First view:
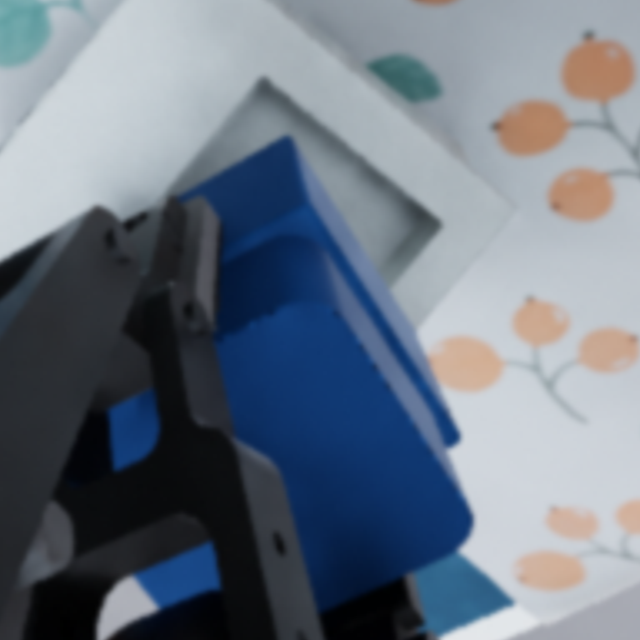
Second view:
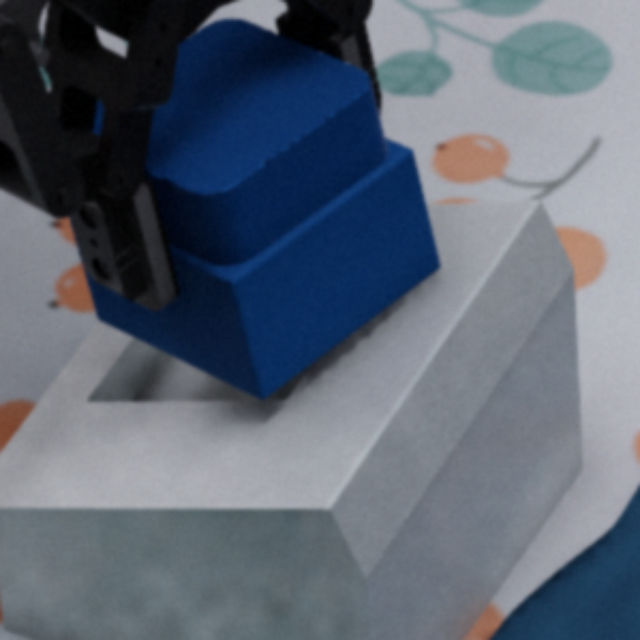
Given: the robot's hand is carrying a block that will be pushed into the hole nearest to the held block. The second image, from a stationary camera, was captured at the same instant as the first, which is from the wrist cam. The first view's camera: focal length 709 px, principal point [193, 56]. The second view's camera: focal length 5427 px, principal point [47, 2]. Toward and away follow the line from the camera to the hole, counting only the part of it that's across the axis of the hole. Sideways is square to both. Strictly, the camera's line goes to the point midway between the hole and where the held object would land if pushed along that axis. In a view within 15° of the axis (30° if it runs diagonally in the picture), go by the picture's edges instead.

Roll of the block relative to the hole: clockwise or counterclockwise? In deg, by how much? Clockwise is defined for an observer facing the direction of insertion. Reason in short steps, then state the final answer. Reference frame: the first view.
Across its leading end, its midline runs from [139, 348] to [354, 233]
Matched to the hole, that would run from [164, 373] to [329, 205]
So it's rolled about 18° clockwise
Final answer: Clockwise, 18°
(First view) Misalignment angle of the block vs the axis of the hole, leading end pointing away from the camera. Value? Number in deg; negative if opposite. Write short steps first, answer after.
If it were straight, the block would be seen about 24° from end-on
It's seen about 33° from end-on
Its back end leans 33 - 24 = 9° away from the camera, so its leading end points towards the camera
Final answer: -9
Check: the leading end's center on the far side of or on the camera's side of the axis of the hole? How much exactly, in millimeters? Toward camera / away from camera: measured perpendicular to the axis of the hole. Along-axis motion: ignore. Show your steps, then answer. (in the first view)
The first view: leading end at [243, 292], hole at [277, 243]
The second view: leading end at [269, 295], hole at [244, 319]
Let g be the gap along the axis, d the offset away from the first view's camera, and s the offset to the right in the first view
s ≈ -13.0 mm
In the first view it looks 6.3 mm out along the axis: 0.37 g + 0.93 d + 0.08 s = 6.3
In the second view it looks 2.5 mm out along the axis: 0.87 g + 0.15 d + 0.47 s = 2.5
Solving: g = 9.2 mm, d = 4.2 mm
Final answer: Far side, 4.2 mm
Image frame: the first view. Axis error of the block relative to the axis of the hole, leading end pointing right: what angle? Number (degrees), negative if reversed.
9
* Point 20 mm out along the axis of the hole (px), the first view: [293, 272]
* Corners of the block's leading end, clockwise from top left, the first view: [69, 255], [288, 131], [415, 329], [204, 434]
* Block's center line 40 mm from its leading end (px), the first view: [252, 410]
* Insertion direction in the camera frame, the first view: [-0.07, -0.07, 1.00]
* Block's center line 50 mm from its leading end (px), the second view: [226, 133]
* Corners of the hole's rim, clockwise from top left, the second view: [203, 242], [403, 235], [287, 399], [85, 402]
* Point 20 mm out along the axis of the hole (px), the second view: [212, 257]
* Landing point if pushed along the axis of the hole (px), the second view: [283, 323]
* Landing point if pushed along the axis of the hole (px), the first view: [238, 278]
